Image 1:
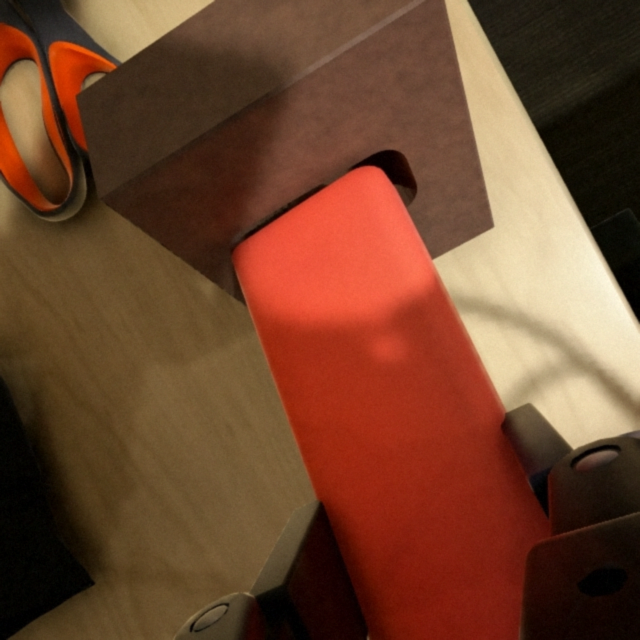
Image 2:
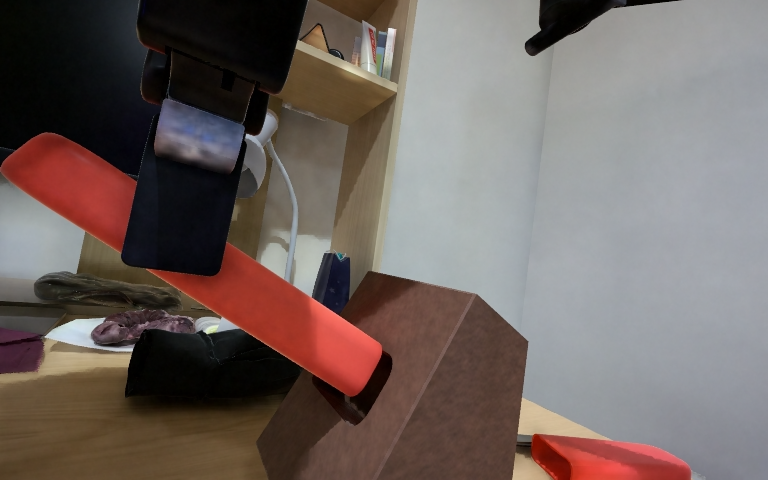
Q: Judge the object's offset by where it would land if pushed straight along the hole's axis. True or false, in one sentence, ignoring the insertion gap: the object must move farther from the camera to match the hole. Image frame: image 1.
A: True, it must move farther from the camera.
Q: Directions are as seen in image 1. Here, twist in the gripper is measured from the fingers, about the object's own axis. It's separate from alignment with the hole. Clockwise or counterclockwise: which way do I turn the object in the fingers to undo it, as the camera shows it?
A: clockwise
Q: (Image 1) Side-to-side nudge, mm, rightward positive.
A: 3.1 mm
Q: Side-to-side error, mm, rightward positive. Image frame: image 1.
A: -3.1 mm
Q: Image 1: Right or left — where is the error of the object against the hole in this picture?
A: Left
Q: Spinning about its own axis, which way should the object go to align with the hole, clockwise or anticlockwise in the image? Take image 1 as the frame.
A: It should go clockwise.
